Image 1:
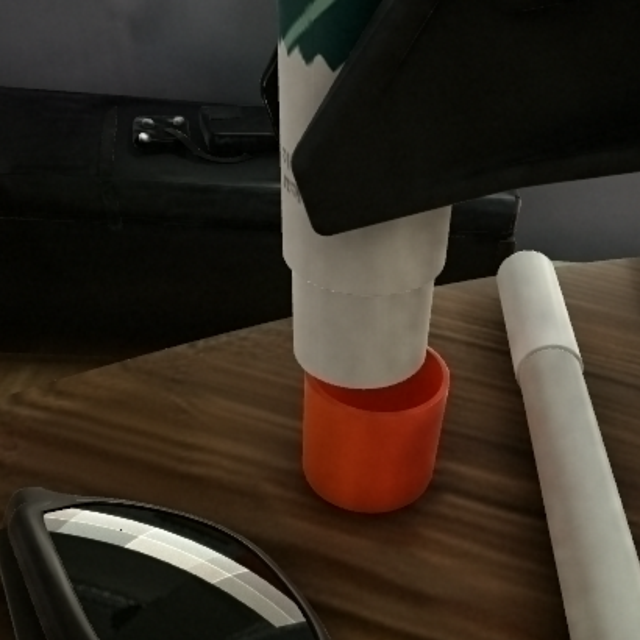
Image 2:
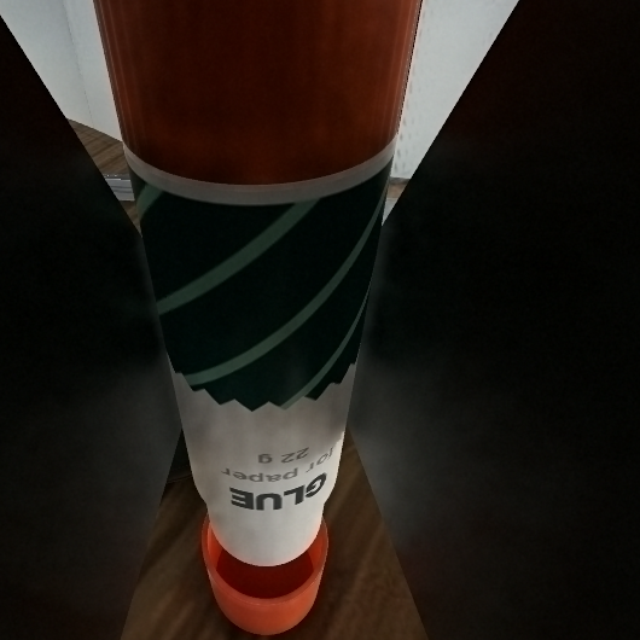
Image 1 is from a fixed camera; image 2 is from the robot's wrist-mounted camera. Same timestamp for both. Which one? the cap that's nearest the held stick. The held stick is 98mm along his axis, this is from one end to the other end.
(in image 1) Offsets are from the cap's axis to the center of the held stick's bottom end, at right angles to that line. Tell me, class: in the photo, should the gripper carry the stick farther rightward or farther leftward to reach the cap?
It should carry it farther rightward.
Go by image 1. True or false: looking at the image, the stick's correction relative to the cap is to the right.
True
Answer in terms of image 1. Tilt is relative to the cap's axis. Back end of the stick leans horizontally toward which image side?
Left
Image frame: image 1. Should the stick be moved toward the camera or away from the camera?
away from the camera
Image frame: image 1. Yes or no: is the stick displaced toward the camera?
Yes
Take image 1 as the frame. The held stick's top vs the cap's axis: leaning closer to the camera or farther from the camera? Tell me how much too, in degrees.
closer, 1°
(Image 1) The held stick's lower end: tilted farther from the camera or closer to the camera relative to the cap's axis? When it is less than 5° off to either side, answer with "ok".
ok
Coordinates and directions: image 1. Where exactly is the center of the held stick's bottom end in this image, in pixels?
x=360, y=347
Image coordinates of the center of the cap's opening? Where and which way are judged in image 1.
x=378, y=369
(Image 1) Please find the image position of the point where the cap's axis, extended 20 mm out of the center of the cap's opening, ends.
x=388, y=275
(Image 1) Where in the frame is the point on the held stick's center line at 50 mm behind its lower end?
x=374, y=59
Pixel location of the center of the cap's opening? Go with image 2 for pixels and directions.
x=264, y=535
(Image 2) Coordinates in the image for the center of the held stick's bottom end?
x=265, y=506
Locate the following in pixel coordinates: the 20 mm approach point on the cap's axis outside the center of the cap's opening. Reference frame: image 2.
x=263, y=492
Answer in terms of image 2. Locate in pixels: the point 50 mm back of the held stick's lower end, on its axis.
x=262, y=340
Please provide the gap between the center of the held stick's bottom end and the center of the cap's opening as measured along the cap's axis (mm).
5.3 mm
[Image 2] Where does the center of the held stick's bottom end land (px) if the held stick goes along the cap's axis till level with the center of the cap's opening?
x=265, y=517
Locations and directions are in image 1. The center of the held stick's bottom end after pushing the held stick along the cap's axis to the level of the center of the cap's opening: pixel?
x=358, y=370
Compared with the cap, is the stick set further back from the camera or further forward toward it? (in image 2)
Further back
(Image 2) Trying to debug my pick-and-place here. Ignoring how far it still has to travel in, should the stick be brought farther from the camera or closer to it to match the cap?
Closer
